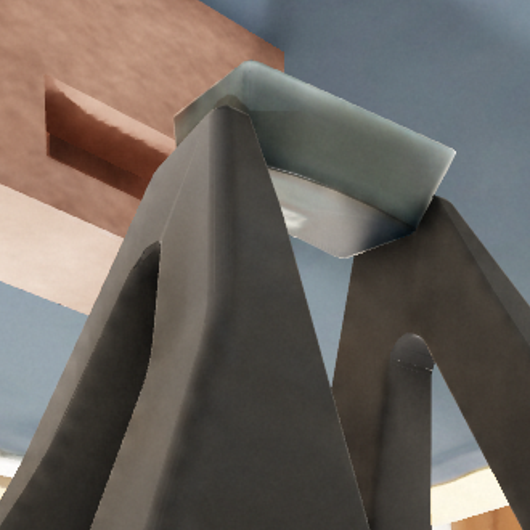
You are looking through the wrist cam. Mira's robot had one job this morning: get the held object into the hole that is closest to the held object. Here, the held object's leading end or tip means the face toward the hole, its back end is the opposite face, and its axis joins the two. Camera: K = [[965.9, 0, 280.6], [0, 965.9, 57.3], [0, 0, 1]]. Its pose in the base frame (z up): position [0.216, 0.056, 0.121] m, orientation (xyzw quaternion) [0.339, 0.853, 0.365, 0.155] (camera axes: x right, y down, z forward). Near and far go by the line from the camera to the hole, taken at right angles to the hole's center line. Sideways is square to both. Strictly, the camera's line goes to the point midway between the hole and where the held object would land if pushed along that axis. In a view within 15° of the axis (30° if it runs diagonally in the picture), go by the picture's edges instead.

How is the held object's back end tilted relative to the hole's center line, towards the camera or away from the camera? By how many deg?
towards, 13.1°
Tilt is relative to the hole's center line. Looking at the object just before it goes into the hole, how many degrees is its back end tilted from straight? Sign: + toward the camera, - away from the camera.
+13.1°
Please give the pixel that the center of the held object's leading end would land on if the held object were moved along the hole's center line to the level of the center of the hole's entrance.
x=155, y=269
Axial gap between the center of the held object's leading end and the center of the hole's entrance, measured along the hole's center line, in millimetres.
22 mm
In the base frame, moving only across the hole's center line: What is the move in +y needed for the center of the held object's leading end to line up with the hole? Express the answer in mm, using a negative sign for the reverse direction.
-6
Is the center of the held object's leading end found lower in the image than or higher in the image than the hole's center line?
lower
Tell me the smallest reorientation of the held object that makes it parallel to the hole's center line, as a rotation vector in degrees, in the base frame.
[1, -11, -7]
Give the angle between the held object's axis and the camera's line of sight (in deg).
37.6°
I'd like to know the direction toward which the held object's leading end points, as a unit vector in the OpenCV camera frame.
[-0.53, 0.42, 0.73]
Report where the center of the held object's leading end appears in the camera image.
x=266, y=195
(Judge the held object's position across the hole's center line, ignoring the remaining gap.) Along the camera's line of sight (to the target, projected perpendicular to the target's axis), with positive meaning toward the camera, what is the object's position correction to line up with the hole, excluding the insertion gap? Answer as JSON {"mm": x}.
{"mm": -9}
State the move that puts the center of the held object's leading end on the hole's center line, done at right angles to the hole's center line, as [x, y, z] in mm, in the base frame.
[0.6, -6.0, -15.5]
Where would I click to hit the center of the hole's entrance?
x=131, y=155
